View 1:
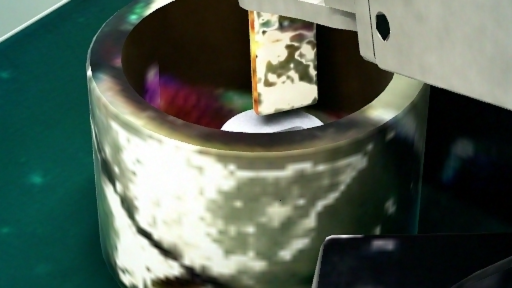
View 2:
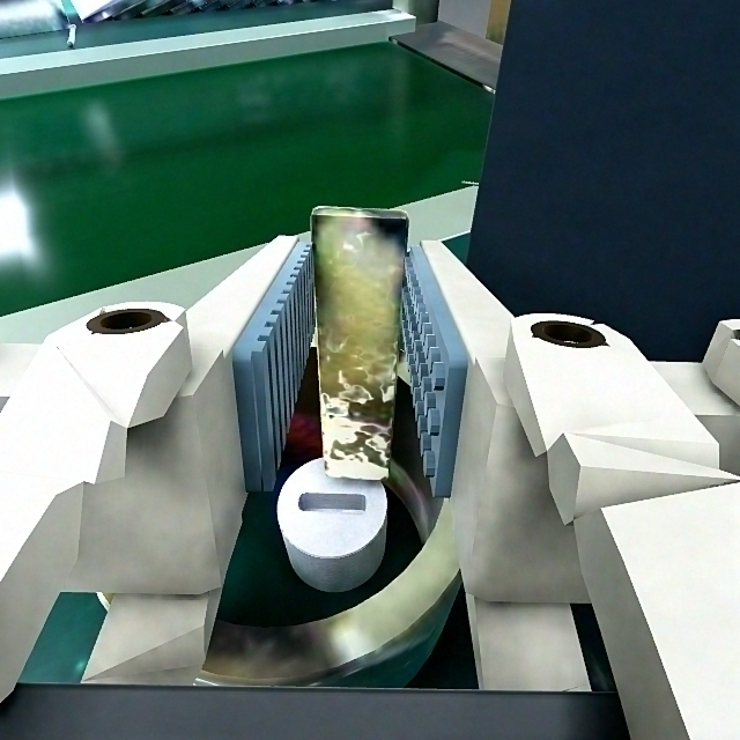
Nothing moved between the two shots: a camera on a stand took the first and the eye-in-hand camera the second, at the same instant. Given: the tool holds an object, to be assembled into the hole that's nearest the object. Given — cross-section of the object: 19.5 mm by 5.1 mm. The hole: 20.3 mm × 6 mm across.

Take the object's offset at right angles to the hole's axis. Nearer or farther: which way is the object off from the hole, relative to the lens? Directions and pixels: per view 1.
Farther
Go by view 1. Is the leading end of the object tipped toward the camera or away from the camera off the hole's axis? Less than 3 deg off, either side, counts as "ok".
toward
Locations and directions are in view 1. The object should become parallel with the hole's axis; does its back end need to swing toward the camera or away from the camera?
toward
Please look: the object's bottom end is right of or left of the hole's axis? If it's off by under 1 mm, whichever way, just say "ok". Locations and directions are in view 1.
right
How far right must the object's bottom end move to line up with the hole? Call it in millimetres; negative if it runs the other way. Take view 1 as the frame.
-3
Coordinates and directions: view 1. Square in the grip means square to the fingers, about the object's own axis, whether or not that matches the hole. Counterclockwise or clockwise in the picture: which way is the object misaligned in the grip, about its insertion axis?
clockwise
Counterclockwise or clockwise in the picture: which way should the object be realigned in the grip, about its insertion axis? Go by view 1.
counterclockwise
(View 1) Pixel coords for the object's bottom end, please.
(285,108)
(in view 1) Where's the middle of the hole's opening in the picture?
(274,138)
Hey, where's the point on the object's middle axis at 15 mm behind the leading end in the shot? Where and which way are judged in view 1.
(283,61)
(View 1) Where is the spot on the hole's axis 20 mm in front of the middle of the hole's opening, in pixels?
(275,79)
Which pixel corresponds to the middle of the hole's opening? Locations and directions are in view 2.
(332,502)
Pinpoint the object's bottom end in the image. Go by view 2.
(356,474)
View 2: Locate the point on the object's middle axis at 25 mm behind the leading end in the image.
(357,415)
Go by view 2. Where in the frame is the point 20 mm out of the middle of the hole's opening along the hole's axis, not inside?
(328,466)
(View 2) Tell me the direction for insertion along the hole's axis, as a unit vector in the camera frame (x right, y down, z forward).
[-0.01, 0.67, 0.74]
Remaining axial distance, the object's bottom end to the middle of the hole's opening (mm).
4 mm
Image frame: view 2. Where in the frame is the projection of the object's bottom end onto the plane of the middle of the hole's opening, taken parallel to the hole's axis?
(357,481)
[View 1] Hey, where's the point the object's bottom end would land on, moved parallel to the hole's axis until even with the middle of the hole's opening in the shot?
(285,119)
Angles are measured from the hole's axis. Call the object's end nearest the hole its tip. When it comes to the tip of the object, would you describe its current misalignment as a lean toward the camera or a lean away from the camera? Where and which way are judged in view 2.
Toward
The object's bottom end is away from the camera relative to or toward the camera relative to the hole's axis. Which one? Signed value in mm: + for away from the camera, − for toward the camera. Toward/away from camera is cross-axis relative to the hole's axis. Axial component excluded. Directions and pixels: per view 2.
+6
